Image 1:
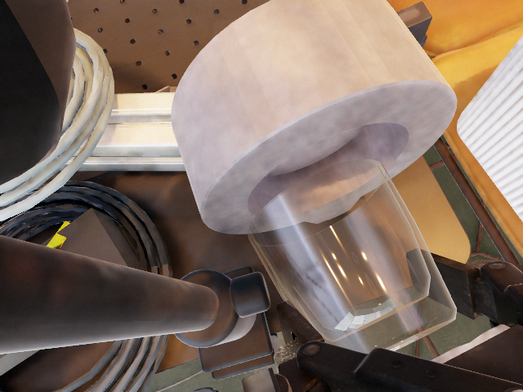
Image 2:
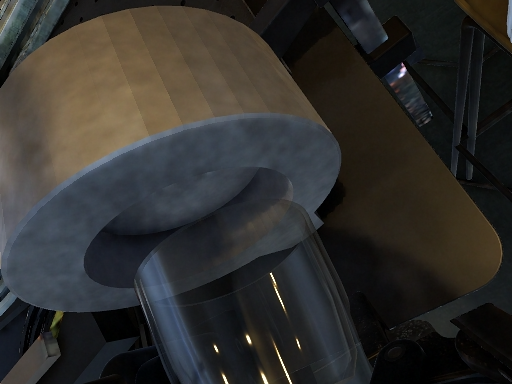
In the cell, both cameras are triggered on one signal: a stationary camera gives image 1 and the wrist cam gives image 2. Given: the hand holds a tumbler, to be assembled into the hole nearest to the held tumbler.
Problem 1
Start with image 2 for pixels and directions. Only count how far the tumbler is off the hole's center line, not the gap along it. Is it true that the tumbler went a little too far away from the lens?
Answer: Yes

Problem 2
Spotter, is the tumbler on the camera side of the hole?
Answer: No

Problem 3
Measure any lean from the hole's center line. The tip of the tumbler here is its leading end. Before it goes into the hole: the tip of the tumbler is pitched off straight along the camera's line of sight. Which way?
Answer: Away from the lens

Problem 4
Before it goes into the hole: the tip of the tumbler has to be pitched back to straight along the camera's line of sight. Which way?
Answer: Toward the lens

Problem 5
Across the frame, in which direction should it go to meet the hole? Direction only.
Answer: left
